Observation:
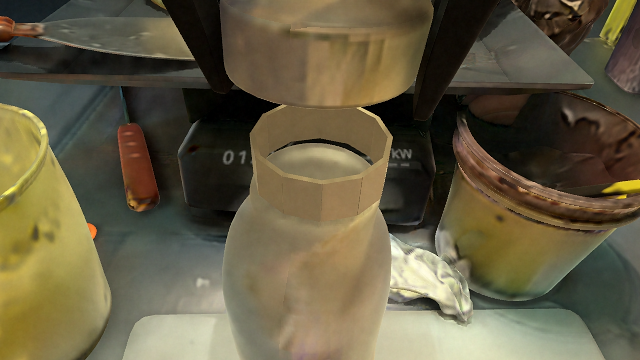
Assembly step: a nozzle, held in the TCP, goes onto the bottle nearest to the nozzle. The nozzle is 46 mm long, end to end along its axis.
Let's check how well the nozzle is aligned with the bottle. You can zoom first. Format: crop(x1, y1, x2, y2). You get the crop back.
crop(180, 0, 510, 330)
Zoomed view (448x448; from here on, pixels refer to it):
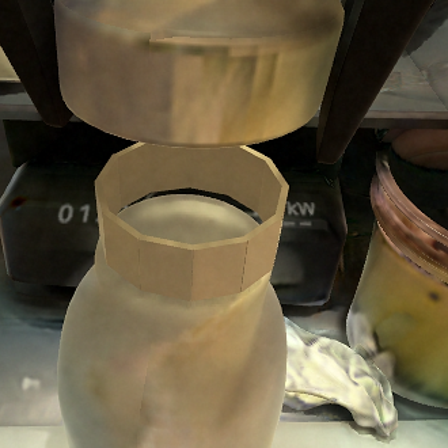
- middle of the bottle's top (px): (192, 184)
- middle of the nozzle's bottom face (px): (192, 91)
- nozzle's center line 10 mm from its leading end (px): (193, 34)
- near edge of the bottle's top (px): (190, 249)
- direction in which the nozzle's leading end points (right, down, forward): [-0.02, 0.75, 0.66]
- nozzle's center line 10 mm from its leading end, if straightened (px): (194, 34)
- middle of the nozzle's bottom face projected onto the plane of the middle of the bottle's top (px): (188, 191)
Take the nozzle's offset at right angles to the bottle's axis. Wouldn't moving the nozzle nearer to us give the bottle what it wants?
No
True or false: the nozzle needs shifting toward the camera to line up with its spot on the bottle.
False
